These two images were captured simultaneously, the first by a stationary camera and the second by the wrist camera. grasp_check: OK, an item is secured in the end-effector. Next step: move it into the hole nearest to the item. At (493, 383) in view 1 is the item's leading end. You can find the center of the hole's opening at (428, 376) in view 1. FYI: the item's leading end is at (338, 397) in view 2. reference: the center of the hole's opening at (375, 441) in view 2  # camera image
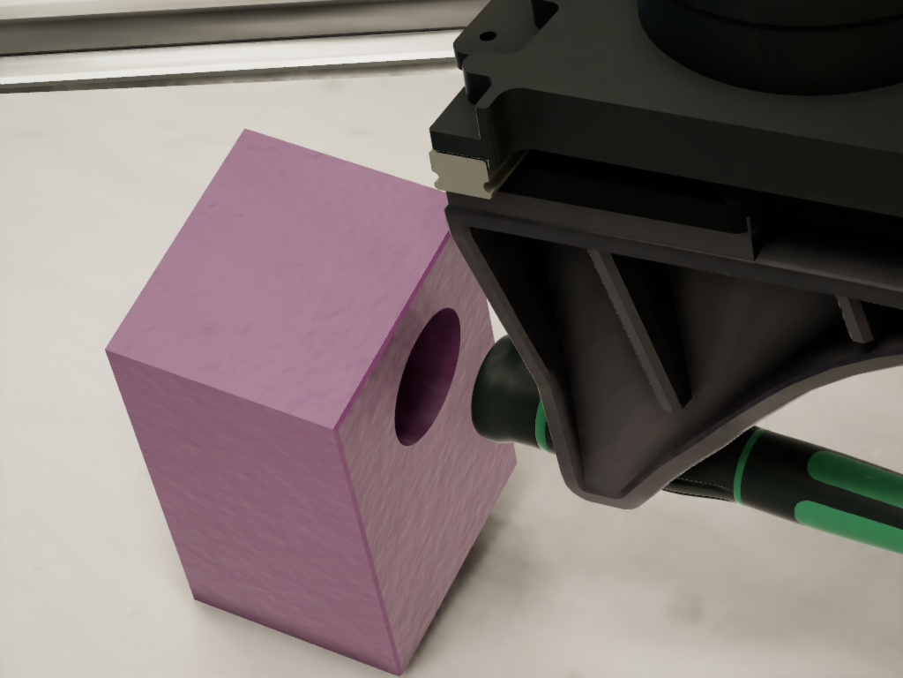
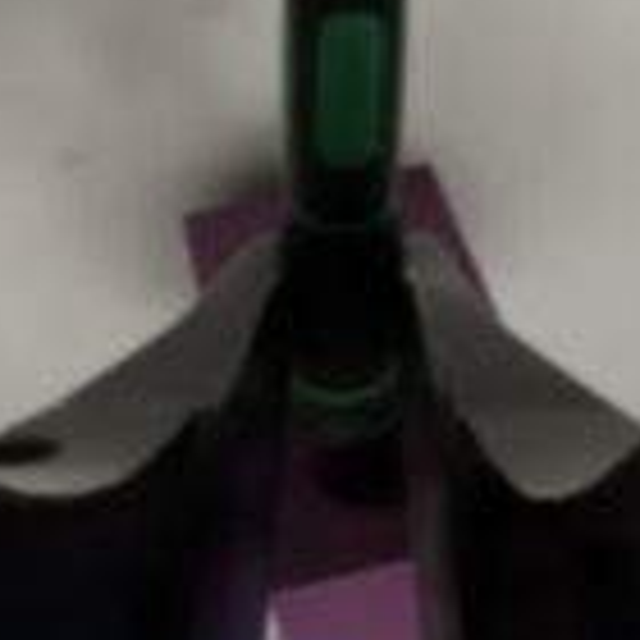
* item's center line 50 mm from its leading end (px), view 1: (763, 470)
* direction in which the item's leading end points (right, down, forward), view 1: [-0.86, -0.27, 0.43]
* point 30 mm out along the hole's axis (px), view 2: (369, 321)
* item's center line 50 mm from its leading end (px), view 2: (342, 177)
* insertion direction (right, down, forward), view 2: [0.04, 0.72, 0.70]
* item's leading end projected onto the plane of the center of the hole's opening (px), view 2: (341, 431)
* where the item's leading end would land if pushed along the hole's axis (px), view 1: (442, 366)
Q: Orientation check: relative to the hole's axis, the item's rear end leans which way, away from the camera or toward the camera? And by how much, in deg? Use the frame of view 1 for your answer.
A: toward, 6 degrees
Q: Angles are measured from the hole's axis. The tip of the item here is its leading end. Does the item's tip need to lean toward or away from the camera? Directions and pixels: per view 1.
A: It needs to lean toward the camera.
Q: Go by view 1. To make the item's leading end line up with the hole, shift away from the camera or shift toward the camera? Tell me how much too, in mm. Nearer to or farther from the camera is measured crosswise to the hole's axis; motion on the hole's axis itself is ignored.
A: toward, 5.0 mm
